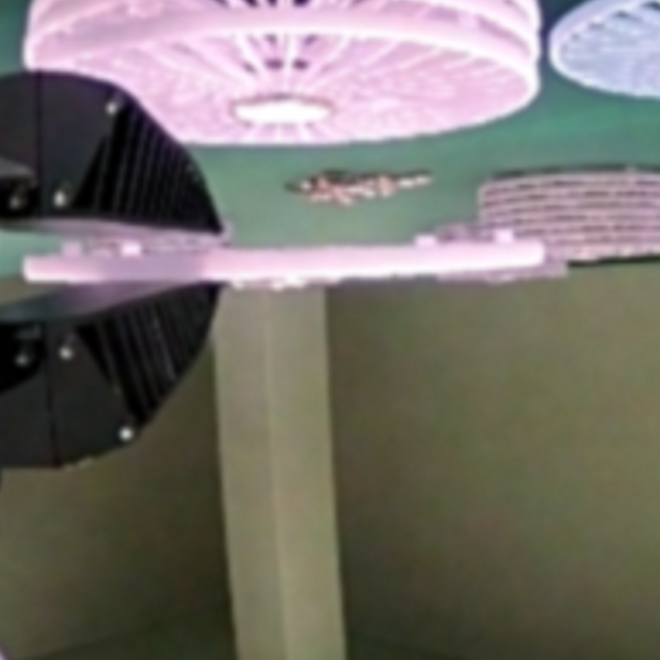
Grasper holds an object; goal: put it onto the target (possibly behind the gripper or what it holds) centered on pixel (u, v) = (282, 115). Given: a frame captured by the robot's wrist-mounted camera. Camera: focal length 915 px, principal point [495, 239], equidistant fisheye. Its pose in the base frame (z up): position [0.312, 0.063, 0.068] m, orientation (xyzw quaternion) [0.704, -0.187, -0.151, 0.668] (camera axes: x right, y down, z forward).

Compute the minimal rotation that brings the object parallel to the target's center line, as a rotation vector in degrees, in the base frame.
[-3, 2, 0]

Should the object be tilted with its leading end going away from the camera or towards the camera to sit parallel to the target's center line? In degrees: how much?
Away, 3 degrees

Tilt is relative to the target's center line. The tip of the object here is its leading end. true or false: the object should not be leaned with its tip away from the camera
false

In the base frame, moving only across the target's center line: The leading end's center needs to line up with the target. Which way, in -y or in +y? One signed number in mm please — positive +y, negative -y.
0.2

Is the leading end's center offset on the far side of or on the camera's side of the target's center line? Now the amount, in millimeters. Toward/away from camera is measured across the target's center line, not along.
Unclear from this view: probably between 8.0 mm to the camera's side and 12.0 mm to the far side. A closer look or another angle would help.

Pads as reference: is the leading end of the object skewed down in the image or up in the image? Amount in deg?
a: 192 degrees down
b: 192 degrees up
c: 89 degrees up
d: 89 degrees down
c

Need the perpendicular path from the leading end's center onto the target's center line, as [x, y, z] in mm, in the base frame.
[0.4, 0.2, 0.0]

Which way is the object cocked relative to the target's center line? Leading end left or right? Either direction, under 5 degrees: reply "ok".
ok

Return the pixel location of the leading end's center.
[283, 238]

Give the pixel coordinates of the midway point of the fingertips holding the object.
[164, 256]

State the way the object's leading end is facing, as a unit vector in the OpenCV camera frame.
[-0.03, -1.00, 0.00]

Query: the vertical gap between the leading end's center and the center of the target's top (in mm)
34.0 mm

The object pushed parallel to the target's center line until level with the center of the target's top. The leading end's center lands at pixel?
[281, 116]
